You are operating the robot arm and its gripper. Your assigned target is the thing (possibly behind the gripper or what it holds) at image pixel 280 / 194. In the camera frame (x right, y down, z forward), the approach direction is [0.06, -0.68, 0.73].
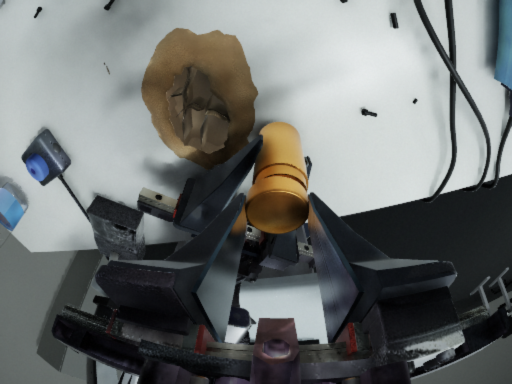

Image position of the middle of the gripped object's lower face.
(277, 200)
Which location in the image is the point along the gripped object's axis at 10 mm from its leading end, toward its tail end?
(277, 214)
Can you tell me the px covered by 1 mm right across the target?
1.8
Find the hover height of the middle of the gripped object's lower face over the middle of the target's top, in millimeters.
6
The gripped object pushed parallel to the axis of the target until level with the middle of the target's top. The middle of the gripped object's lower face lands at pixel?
(277, 192)
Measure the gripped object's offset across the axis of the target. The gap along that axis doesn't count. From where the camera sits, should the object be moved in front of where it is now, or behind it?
behind
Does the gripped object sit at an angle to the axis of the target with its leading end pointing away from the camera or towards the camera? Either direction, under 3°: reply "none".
none
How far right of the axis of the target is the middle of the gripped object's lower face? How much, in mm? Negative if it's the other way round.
-2
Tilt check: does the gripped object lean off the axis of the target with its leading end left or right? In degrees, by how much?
0°
